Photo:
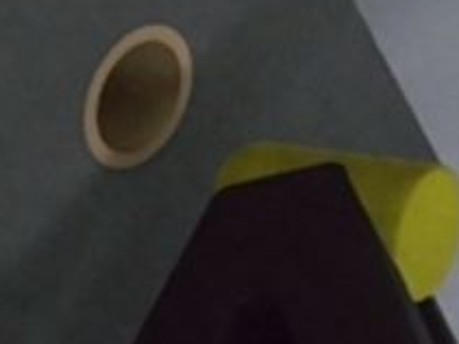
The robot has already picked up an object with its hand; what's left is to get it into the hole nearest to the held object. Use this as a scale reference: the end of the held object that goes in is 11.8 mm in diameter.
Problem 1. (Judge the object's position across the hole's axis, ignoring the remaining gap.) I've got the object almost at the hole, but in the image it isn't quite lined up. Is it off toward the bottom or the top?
bottom

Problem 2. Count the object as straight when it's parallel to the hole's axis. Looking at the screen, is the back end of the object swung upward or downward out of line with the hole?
upward

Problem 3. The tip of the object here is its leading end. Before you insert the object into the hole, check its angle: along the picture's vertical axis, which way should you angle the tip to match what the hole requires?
Up

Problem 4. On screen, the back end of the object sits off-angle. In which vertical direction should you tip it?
Down
